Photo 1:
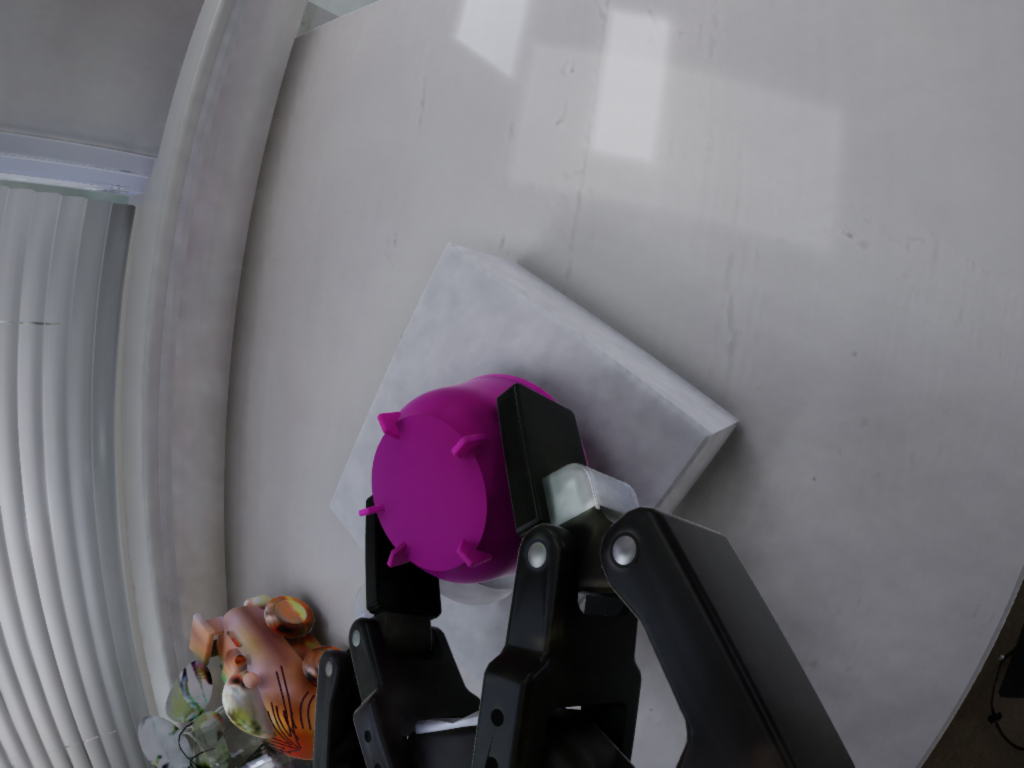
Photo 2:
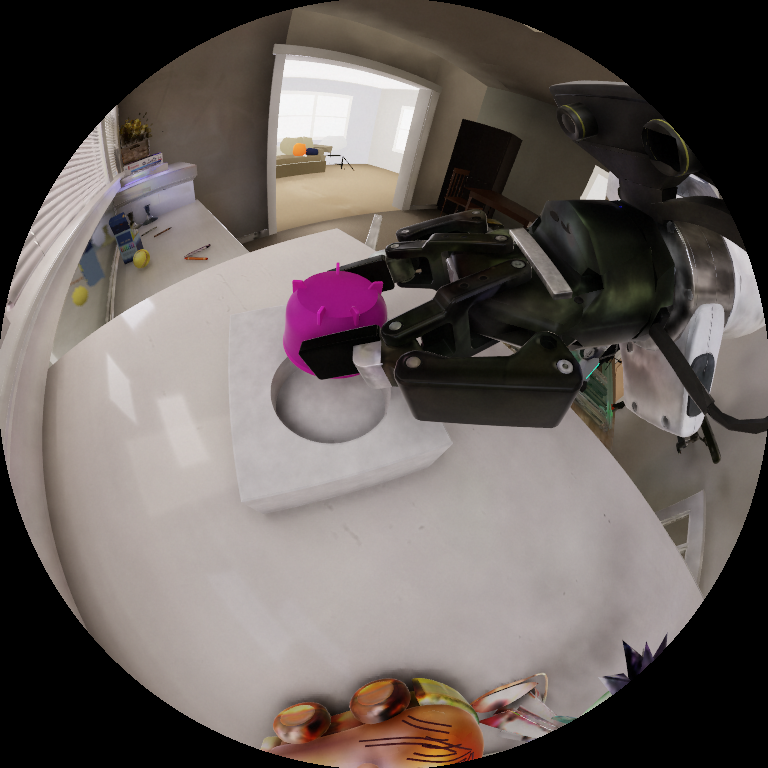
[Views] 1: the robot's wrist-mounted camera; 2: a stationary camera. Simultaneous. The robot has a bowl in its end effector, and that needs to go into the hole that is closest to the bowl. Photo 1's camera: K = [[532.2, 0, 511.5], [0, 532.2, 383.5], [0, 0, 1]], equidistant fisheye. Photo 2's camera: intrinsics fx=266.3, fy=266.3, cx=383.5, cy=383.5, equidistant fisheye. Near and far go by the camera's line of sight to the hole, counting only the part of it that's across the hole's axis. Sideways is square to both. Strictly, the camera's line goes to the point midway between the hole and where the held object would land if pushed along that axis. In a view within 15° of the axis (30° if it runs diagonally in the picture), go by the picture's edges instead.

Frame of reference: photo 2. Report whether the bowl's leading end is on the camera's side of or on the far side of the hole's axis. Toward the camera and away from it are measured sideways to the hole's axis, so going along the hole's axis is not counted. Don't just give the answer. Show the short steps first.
Photo 2: leading end at (335, 336), hole at (330, 386)
Photo 1: leading end at (498, 476), hole at (455, 515)
Let g be the gap along the axis, d the offset away from photo 2's camera, and s the offset to the right in photo 2
s ≈ 1.5 mm
In photo 2 it looks 28.1 mm out along the axis: 0.56 g + 0.83 d - 0.01 s = 28.1
In photo 1 it looks -15.6 mm out along the axis: 0.68 g - 0.7 d - 0.22 s = -15.6
Solving: g = 7.3 mm, d = 28.9 mm
Answer: Far side
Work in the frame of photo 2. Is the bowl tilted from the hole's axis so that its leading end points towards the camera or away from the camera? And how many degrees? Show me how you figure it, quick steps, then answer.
If it were straight, the bowl would be seen about 45° from end-on
It's seen about 45° from end-on
Its rear end leans 45 - 45 = 0°
Answer: 0°
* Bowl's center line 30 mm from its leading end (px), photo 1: (427, 493)
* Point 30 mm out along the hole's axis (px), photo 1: (389, 536)
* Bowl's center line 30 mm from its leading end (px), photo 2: (337, 294)
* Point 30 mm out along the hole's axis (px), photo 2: (331, 347)
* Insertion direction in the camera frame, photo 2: [-0.17, 0.57, 0.80]
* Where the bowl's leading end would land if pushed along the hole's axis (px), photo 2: (334, 345)
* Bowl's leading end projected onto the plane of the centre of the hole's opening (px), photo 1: (512, 472)
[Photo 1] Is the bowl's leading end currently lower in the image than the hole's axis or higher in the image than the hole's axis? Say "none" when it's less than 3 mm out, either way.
Higher
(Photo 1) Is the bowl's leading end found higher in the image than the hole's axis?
Yes
